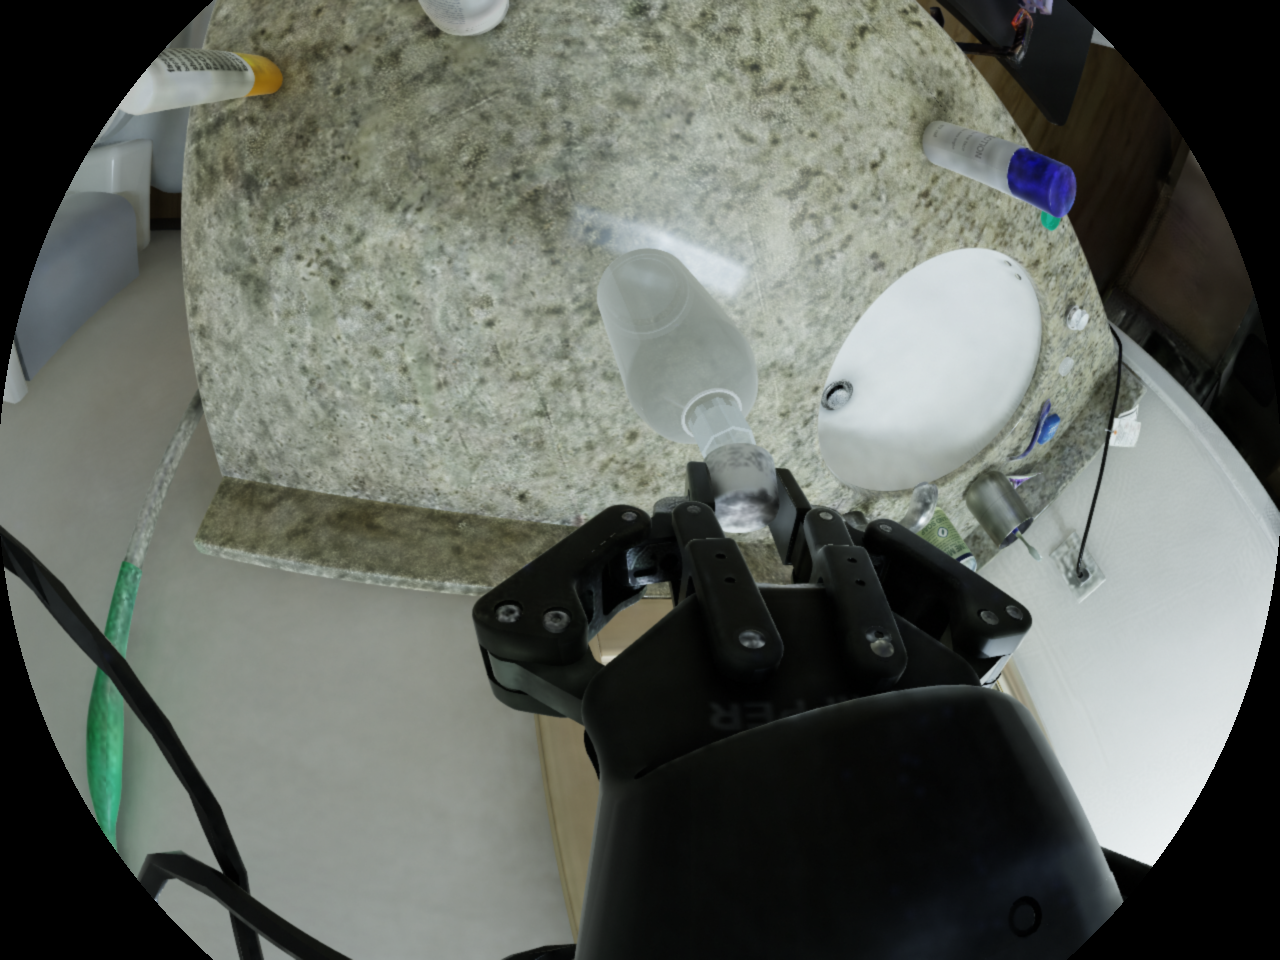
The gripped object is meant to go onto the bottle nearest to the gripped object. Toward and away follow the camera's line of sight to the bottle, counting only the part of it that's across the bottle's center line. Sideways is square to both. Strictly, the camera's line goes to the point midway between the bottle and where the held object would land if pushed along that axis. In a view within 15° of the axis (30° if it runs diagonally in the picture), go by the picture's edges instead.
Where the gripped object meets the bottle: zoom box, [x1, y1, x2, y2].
[680, 380, 830, 530]
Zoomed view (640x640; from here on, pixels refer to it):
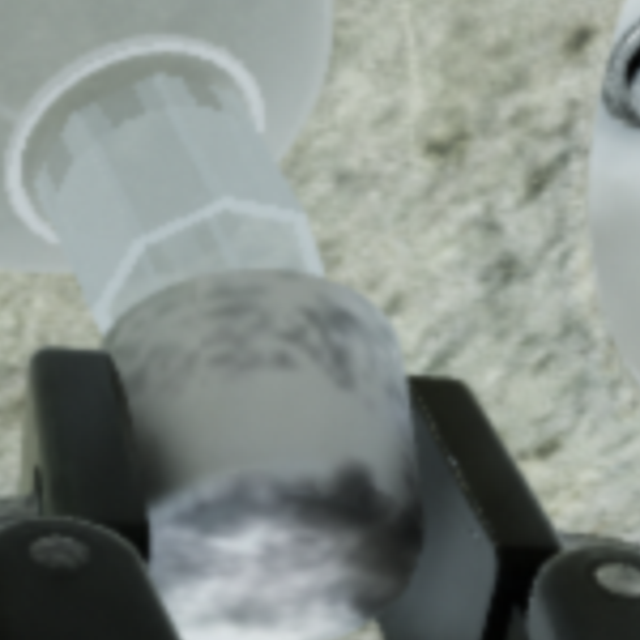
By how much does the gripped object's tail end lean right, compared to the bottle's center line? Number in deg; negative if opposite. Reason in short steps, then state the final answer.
Leading end at [247, 372]
20 mm back along its center line: [262, 557]
If it were straight, that would be at [328, 537]
The difference has a component of 68.4 px left
At about 11.76 px/mm, that's 68.4 / 11.76 = 5.8 mm
Its tail end leans asin(5.8 / 20) = 17° that way, so its leading end points right
Final answer: -17
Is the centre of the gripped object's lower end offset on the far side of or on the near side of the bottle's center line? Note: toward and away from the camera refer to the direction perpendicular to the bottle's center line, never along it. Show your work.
Leading end at [247, 372], bottle at [211, 293]
Gap along the axis ≈ 8.1 mm
Pushed straight on, it lands at [217, 313]
Its miss has a component of 20.0 px to the far side
Scale that way ≈ 7.11 px/mm
Offset = 20.0 / 7.11 = 2.8 mm
Final answer: far side
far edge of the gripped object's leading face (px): [289, 459]
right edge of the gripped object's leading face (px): [398, 335]
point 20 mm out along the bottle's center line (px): [288, 449]
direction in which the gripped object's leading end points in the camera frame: [0.07, -0.80, 0.60]
